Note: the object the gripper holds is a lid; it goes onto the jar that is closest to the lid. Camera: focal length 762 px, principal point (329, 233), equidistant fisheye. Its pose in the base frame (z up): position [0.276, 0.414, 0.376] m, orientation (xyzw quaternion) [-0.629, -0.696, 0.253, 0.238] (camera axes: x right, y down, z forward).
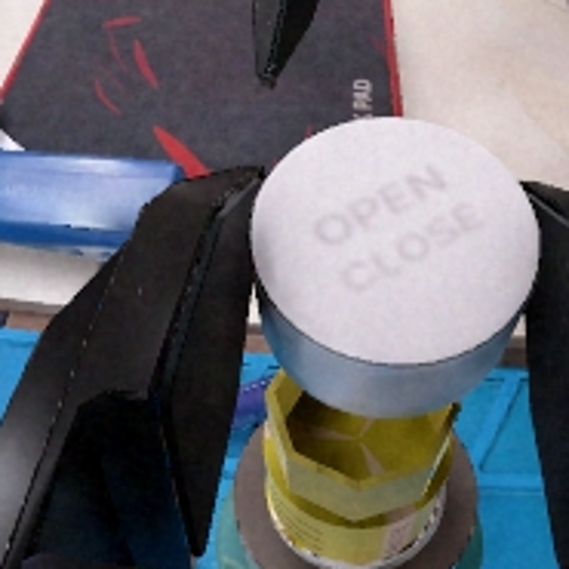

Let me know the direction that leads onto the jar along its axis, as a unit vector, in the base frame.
[0.00, 0.00, -1.00]
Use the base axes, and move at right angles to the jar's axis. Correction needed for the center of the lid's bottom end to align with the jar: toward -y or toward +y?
-y
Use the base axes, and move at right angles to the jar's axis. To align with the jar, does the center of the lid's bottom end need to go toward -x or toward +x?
+x
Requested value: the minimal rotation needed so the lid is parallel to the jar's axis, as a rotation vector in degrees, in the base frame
[0, -9, 0]
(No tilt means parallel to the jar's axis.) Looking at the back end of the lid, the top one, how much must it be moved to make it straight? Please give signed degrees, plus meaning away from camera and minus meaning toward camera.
+9°
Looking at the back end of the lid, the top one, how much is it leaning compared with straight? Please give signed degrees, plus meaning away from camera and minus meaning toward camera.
-9°
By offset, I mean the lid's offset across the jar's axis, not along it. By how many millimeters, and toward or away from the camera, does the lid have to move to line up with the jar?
4.2 mm toward the camera.
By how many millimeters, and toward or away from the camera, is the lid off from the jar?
4.2 mm away from the camera.
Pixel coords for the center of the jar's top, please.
(363, 399)
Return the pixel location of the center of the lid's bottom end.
(386, 296)
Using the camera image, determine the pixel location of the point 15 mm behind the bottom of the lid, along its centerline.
(395, 237)
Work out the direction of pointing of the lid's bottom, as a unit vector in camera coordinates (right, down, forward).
[0.00, 0.53, 0.85]
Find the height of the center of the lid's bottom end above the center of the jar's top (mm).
21.7 mm
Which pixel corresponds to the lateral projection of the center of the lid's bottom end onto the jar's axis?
(371, 321)
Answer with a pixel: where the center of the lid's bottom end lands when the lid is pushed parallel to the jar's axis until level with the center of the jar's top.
(376, 377)
